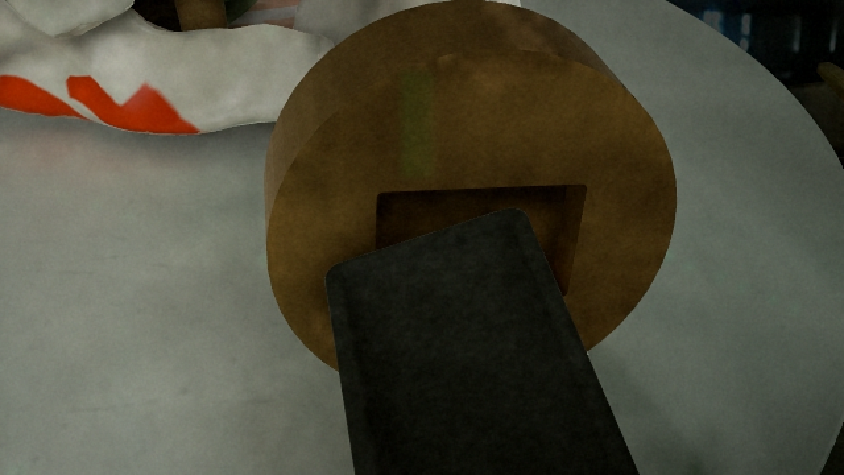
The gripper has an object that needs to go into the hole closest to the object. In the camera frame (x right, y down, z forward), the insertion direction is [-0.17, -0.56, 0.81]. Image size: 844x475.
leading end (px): (436, 277)
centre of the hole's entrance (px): (478, 248)
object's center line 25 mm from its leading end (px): (459, 356)
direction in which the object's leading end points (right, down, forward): [-0.19, -0.67, 0.72]
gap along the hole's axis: 0.0069 m
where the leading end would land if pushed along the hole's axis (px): (431, 260)

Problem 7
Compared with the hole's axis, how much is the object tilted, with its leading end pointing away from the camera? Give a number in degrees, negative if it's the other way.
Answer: -8

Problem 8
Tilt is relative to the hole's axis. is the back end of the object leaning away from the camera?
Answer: yes

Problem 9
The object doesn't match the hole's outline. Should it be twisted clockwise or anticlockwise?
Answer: clockwise

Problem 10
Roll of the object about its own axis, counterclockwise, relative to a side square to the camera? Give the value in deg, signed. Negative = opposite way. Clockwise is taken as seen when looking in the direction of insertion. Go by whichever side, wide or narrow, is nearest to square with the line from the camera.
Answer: 2
